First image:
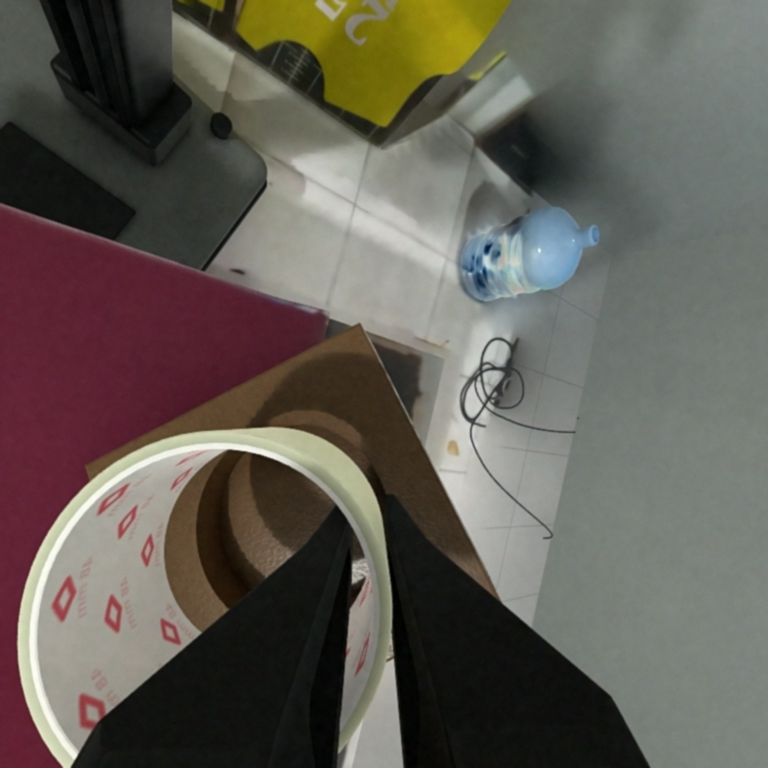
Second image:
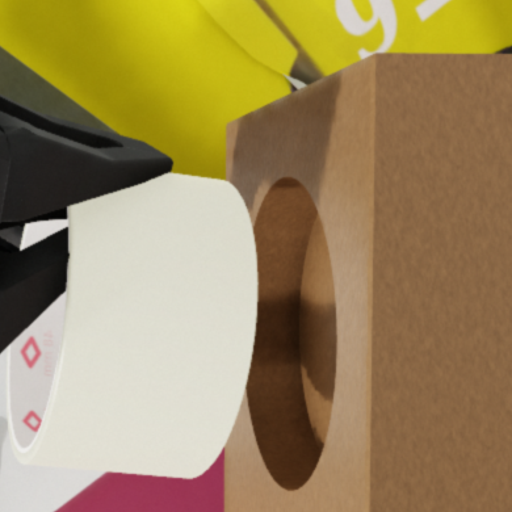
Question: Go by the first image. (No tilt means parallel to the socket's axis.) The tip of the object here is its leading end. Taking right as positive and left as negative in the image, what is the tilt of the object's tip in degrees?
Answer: -9°

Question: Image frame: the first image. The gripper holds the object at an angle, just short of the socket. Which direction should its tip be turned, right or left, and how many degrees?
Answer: Right, 9 degrees

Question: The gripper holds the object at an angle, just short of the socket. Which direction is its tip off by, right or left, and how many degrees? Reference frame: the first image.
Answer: Left, 9 degrees

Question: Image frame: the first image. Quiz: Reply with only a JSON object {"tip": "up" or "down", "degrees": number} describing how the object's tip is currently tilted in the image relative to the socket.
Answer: {"tip": "up", "degrees": 2}

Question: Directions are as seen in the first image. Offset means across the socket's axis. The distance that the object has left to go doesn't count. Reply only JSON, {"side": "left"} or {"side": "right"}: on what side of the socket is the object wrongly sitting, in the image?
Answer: {"side": "right"}
